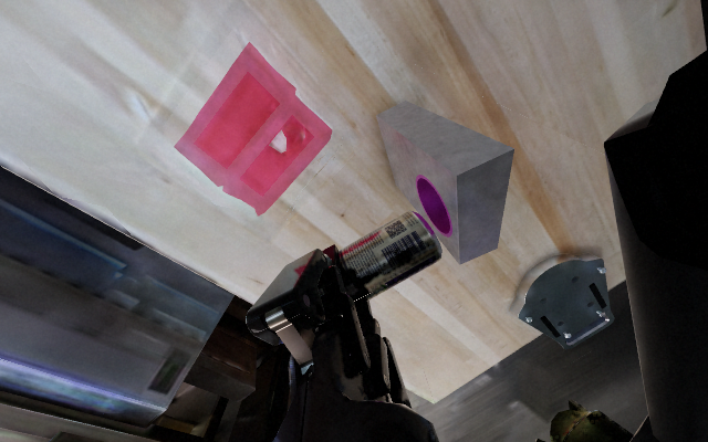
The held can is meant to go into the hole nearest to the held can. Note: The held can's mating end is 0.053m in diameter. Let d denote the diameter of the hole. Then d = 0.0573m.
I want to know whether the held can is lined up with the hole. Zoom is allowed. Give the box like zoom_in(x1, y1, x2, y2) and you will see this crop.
zoom_in(300, 110, 530, 340)
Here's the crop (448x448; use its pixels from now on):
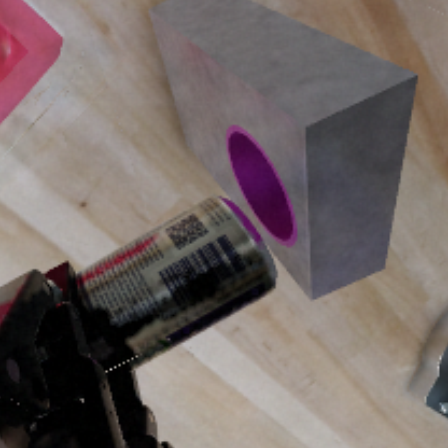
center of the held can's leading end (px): [248, 237]
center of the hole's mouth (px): [257, 186]
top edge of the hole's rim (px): [230, 134]
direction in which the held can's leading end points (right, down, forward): [0.86, -0.50, -0.05]
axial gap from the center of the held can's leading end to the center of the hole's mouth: 15.1 mm
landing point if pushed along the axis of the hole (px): [278, 224]
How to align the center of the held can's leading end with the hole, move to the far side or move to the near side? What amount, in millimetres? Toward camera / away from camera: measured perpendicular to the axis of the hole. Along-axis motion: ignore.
Unclear from this view: somewhere between 1.0 mm to the near side and 13.0 mm to the far side. I'd look again from closer, or from another side.
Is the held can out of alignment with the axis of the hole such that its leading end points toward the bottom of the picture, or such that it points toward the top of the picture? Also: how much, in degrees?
up, 5 degrees
